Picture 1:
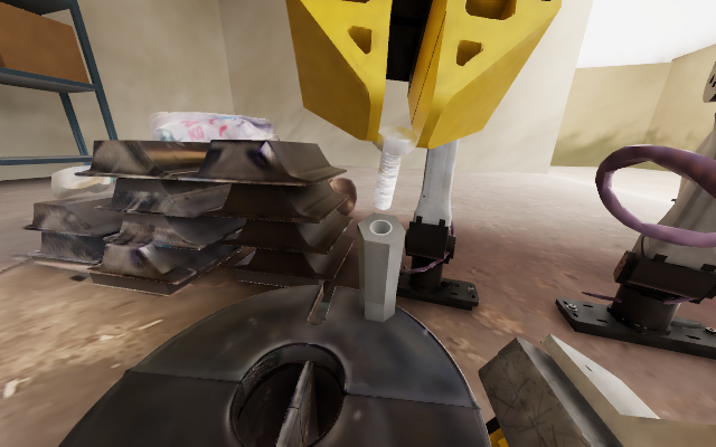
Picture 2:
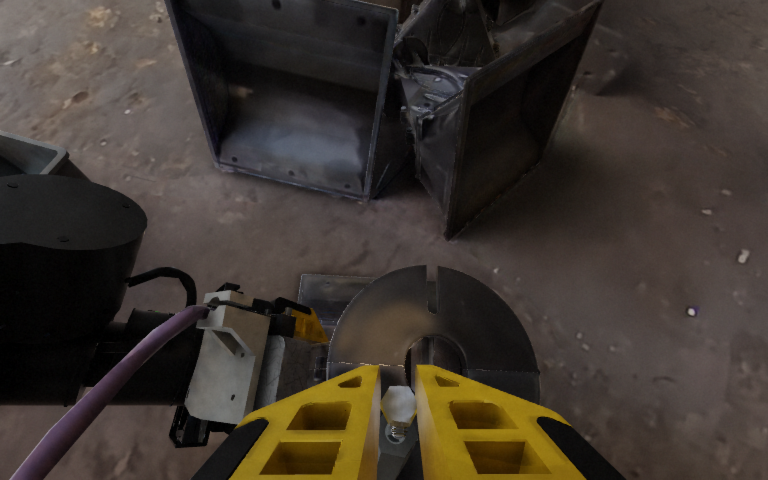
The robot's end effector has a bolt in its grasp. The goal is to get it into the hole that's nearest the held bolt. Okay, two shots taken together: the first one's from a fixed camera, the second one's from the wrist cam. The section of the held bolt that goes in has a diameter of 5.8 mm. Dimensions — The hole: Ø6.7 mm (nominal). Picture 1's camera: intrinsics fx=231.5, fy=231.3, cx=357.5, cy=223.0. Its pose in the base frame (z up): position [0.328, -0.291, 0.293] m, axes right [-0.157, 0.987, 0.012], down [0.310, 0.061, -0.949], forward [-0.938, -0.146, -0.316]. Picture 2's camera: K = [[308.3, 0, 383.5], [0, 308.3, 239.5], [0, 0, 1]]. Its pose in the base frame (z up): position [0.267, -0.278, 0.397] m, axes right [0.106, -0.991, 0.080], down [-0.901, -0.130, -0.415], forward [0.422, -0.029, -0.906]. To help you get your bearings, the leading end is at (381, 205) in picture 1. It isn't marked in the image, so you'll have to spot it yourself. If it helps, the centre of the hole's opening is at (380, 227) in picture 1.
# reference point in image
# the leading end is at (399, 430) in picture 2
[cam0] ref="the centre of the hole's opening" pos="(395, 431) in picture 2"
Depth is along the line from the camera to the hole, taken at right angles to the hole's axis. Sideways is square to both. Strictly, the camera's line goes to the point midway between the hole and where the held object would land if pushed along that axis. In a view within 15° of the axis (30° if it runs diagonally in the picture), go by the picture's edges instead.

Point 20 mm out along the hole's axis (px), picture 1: (383, 176)
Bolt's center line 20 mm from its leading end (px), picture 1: (393, 146)
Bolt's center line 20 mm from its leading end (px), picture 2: (399, 408)
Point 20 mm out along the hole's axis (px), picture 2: (402, 410)
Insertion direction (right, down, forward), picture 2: [-0.09, 0.75, 0.66]
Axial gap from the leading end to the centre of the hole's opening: 8.2 mm
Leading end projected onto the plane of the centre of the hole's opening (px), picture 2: (396, 437)
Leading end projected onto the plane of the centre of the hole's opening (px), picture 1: (380, 223)
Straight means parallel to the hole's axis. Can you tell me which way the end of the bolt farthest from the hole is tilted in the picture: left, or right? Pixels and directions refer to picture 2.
Left
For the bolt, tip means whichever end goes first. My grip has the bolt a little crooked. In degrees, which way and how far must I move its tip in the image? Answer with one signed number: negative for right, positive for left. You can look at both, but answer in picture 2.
6°
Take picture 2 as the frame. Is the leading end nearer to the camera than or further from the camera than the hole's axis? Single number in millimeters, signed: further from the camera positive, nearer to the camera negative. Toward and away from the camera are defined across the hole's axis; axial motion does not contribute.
-1.7
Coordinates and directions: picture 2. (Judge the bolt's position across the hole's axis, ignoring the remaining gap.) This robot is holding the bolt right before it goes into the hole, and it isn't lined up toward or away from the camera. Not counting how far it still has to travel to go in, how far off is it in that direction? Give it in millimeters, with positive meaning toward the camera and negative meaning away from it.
+1.7 mm
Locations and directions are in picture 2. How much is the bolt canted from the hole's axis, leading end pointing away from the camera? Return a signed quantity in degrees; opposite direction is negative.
3
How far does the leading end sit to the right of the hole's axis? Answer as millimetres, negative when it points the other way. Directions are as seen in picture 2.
0.9
